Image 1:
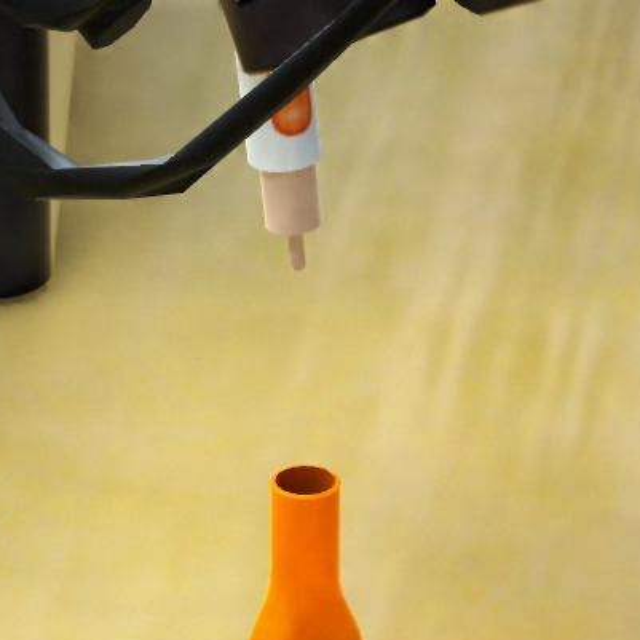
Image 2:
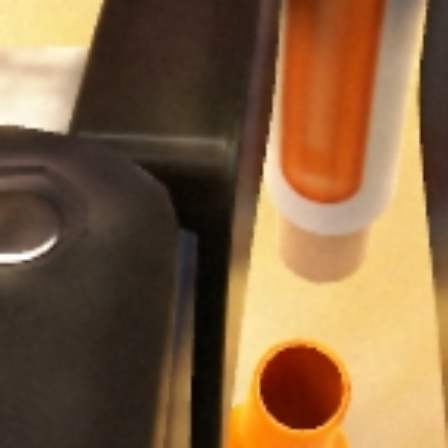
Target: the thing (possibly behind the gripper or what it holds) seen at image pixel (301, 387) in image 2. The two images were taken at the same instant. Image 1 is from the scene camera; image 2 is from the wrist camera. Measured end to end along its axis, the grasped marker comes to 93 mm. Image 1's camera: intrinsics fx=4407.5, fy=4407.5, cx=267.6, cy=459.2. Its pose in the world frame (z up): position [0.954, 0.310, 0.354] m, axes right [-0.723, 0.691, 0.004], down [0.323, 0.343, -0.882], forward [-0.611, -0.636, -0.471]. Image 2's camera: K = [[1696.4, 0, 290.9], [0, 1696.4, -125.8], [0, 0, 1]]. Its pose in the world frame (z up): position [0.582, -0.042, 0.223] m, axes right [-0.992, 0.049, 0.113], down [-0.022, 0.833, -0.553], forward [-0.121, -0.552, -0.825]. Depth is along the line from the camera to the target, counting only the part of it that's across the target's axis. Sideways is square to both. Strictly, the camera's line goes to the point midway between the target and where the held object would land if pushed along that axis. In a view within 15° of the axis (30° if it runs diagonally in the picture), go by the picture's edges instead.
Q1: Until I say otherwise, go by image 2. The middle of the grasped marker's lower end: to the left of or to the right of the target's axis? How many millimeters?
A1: 2.2 mm left

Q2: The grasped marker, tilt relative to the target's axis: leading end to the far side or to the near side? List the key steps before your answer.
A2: If it were straight, the grasped marker would be seen about 22° from end-on
It's seen about 25° from end-on
Its top leans 25 - 22 = 3° to the far side, so its leading end points to the near side
=> Near side

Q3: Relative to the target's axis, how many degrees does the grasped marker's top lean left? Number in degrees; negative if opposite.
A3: 5
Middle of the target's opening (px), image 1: (305, 480)
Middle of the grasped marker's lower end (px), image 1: (298, 270)
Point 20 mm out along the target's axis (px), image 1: (306, 358)
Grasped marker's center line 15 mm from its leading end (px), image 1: (289, 174)
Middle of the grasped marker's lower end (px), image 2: (318, 276)
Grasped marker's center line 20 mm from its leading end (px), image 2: (332, 166)
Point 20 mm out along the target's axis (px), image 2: (326, 322)
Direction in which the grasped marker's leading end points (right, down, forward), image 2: [-0.04, 0.61, 0.79]
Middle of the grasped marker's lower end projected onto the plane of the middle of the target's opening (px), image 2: (275, 398)
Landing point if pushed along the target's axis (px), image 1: (296, 489)
